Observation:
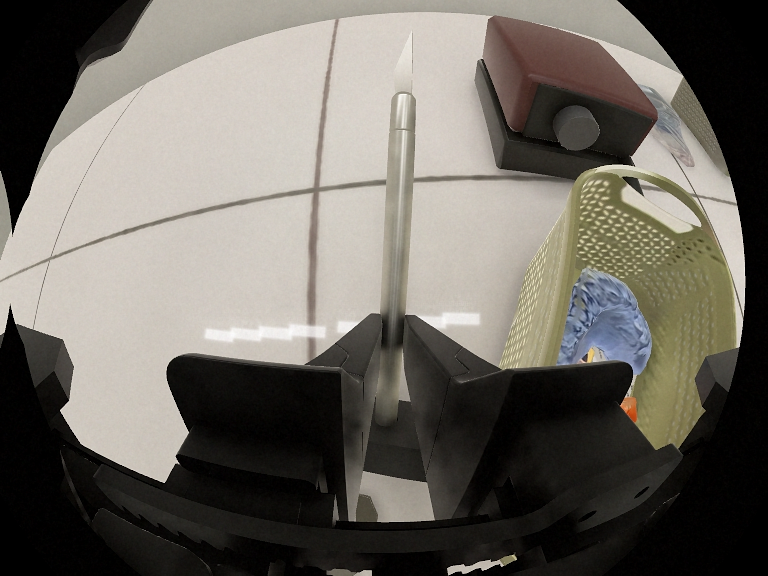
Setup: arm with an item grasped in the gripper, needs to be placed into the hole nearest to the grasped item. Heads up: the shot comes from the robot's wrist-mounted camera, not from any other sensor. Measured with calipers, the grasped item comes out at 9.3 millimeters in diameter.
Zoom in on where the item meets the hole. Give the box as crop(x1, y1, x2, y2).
crop(340, 330, 460, 450)
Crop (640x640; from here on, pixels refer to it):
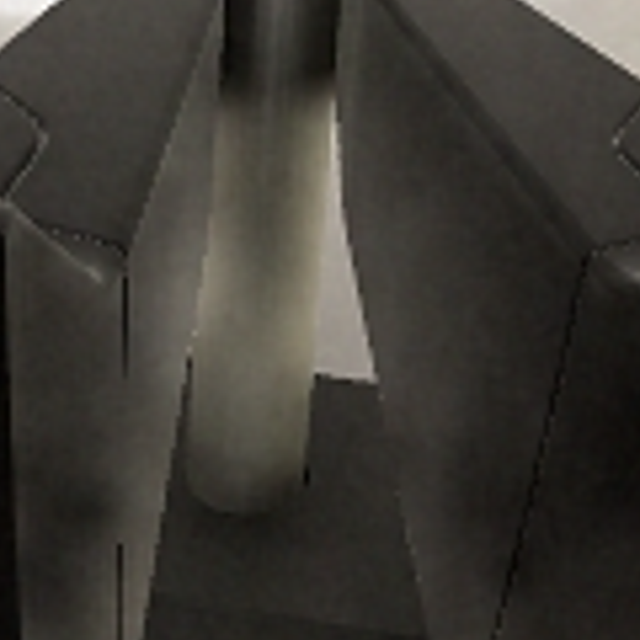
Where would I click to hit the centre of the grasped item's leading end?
(244, 487)
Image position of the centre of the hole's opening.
(245, 471)
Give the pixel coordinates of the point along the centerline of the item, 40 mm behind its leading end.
(273, 35)
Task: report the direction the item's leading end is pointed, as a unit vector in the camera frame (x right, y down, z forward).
[-0.05, 0.98, 0.21]
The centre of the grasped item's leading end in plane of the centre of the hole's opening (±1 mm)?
yes
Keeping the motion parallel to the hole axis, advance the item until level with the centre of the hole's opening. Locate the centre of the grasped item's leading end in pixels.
(243, 491)
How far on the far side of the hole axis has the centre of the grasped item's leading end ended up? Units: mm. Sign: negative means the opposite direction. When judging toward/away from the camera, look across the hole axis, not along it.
-2.8
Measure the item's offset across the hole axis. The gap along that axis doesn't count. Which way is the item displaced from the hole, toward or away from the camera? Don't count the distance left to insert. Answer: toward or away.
toward
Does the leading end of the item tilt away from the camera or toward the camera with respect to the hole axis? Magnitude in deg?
away, 1°
